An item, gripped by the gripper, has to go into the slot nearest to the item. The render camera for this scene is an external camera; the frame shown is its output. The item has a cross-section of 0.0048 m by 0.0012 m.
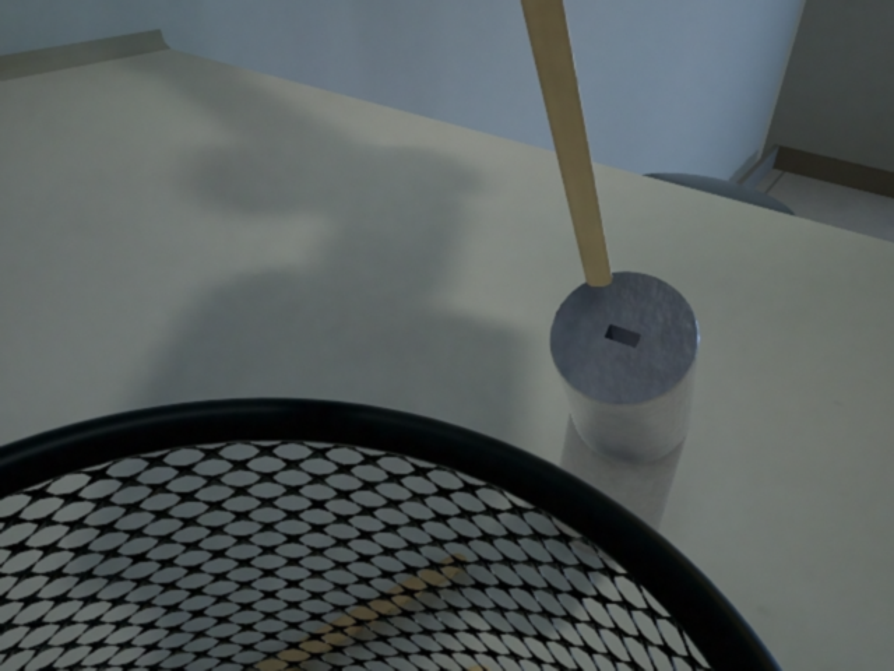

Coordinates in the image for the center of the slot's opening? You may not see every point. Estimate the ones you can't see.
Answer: (622, 335)
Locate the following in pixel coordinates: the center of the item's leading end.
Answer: (600, 283)
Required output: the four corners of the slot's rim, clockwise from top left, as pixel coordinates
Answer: (609, 323), (641, 334), (635, 348), (604, 337)
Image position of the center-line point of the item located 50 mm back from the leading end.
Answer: (564, 111)
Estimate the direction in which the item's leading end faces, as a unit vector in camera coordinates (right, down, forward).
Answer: [0.25, 0.42, 0.87]
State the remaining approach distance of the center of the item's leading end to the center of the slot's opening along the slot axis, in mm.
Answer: 13.7 mm
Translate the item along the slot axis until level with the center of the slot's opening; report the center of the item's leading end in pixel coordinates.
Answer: (605, 313)
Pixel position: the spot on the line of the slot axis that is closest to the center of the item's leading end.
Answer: (619, 307)
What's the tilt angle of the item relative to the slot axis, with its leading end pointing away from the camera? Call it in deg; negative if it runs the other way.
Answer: -2.1
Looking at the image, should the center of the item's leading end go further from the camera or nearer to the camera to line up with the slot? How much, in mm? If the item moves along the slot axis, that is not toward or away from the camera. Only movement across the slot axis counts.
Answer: nearer, 5.4 mm
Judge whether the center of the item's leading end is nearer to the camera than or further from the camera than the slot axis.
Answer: further
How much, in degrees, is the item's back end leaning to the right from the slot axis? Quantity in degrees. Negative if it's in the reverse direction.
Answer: -1.2
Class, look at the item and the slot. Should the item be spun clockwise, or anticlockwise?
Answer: clockwise
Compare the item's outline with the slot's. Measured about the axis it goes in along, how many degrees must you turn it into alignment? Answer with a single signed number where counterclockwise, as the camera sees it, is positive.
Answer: -25.4 degrees
